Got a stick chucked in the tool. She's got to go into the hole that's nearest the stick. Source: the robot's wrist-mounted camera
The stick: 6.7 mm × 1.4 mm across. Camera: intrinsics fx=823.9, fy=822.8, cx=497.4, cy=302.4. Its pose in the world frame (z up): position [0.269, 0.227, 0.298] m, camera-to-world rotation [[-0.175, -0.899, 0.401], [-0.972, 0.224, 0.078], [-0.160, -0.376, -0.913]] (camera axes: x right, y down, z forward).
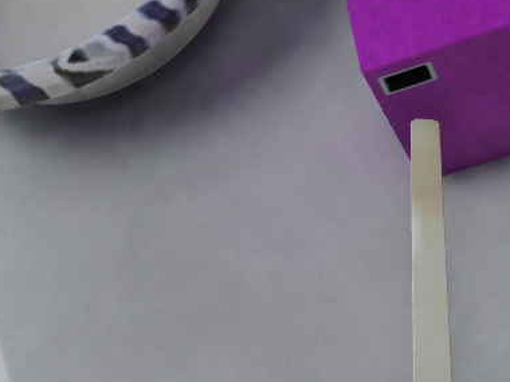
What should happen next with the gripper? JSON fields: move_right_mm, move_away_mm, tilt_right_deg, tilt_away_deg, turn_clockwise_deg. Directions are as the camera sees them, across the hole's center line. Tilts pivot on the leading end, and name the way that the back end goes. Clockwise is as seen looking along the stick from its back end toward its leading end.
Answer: {"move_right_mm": -1.6, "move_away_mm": -1.2, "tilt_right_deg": 7, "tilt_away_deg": 18, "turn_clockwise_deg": -19}
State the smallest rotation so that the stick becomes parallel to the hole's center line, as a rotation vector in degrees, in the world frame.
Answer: [1, -18, 5]
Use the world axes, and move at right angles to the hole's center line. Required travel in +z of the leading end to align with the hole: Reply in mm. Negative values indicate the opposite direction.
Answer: 1.3
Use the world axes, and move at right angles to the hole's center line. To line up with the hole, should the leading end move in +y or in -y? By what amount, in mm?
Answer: 1.5 mm +y
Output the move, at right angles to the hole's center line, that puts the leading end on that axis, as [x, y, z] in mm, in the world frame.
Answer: [-0.1, 1.5, 1.3]
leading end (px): [424, 121]
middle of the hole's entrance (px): [407, 78]
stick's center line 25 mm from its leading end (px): [427, 191]
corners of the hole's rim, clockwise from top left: [382, 78], [426, 64], [432, 78], [390, 92]
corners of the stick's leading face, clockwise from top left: [411, 118], [438, 119], [438, 123], [411, 123]
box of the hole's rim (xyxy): [382, 64, 432, 92]
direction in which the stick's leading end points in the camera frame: [-0.08, -0.75, 0.66]
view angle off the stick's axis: 36 degrees
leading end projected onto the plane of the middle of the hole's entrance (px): [415, 80]
